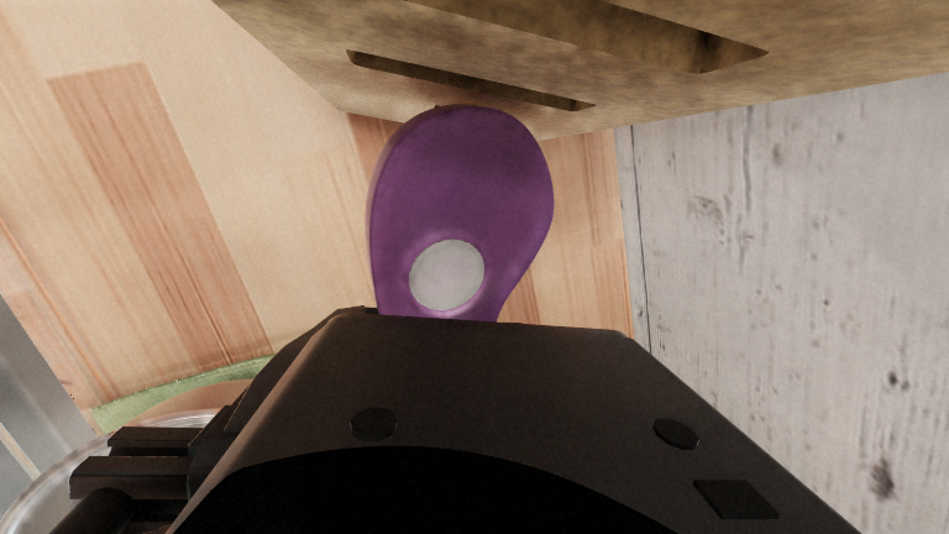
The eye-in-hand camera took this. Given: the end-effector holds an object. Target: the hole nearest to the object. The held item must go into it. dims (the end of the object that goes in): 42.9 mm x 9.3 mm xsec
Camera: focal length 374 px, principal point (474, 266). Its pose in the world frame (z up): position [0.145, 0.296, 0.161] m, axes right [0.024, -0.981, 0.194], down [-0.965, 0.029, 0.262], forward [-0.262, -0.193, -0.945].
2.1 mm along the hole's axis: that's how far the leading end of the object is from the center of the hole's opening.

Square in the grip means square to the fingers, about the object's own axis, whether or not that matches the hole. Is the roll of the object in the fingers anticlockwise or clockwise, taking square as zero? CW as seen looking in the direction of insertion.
Clockwise
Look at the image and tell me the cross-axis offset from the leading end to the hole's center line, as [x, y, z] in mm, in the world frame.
[0.2, 1.6, 7.1]
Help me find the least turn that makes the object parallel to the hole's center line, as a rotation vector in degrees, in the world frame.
[1, 10, -5]
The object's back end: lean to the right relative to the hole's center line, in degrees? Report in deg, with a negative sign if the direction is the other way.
3
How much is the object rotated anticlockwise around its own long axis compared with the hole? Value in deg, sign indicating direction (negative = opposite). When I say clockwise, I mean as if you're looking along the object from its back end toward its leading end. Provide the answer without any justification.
-12
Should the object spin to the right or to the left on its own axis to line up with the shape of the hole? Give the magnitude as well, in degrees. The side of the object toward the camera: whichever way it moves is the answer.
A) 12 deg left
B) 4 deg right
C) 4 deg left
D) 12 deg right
A
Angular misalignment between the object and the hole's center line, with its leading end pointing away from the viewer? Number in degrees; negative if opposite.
-10
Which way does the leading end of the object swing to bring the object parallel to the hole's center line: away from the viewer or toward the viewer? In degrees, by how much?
Away, 10 deg
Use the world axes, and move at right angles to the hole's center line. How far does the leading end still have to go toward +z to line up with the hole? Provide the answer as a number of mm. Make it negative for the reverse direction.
7.1
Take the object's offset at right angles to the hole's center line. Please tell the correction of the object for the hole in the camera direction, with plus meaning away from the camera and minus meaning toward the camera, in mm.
-7.2 mm
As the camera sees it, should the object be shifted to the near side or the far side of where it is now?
the near side
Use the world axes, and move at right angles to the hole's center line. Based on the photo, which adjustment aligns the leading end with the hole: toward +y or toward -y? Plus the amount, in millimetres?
+y, 1.6 mm
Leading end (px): (474, 104)
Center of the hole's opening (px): (475, 84)
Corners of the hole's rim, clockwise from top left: (344, 48), (599, 104), (573, 112), (352, 64)
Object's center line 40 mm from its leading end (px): (457, 281)
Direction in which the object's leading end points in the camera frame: [0.10, -0.91, -0.41]
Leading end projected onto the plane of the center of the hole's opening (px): (476, 93)
